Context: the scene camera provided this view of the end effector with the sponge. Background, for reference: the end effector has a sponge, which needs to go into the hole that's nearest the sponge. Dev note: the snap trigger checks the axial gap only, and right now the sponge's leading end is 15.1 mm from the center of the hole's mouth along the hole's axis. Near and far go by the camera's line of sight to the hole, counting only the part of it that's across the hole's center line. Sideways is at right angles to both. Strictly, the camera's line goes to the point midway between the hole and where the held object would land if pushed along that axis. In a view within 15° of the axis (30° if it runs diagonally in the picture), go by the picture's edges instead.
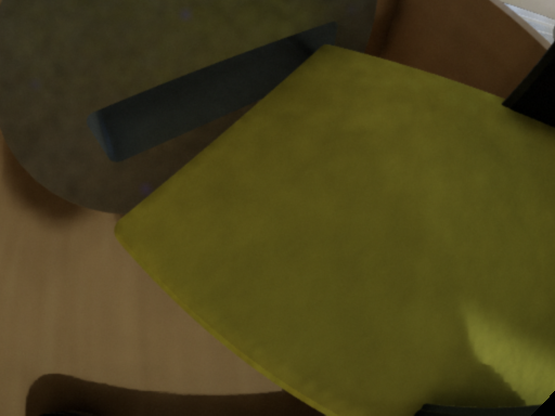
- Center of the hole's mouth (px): (232, 86)
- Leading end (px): (249, 138)
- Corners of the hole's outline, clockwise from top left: (83, 116), (339, 17), (329, 68), (112, 165)
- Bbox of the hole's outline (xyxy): [83, 17, 339, 165]
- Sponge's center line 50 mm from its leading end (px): (465, 236)
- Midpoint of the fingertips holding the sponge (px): (489, 265)
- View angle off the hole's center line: 50°
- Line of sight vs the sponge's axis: 59°
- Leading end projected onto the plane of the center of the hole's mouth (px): (218, 97)
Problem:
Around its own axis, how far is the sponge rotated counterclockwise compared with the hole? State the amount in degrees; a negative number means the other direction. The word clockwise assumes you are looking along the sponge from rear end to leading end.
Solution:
-1
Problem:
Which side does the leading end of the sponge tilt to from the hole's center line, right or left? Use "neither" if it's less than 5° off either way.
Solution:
Left
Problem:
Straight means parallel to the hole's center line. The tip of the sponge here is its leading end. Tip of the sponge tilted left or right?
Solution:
Left
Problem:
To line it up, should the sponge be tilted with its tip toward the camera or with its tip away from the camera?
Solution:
Tilt it 2° with its tip toward the camera.
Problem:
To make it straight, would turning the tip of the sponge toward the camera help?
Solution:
Yes
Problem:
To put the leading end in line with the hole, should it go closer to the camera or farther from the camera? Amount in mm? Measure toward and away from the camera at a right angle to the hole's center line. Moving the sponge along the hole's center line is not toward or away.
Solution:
Closer, 0.1 mm
